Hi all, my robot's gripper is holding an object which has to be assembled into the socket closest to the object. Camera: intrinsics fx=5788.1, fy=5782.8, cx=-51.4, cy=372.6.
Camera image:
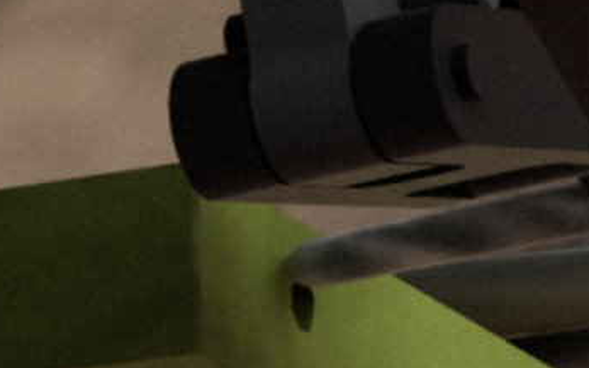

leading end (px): x=283, y=270
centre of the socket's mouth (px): x=303, y=304
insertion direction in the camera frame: [-0.88, 0.12, 0.46]
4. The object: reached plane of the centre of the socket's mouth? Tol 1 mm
yes
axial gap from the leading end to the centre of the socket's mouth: 0.4 mm
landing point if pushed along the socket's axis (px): x=279, y=270
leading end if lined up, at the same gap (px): x=306, y=303
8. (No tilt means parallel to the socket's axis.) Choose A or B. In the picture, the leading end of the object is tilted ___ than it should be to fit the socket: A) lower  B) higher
A
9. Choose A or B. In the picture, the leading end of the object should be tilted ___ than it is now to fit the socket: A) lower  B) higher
B
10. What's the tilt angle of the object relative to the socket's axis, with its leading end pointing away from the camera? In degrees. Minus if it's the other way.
-1
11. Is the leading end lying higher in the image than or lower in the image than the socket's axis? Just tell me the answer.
higher
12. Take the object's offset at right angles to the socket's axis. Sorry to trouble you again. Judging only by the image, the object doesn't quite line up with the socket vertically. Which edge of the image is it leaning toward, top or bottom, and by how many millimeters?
Top, 3.7 mm
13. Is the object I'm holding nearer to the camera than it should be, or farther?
It's nearer than it should be.
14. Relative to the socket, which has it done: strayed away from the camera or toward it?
toward
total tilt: 4 deg
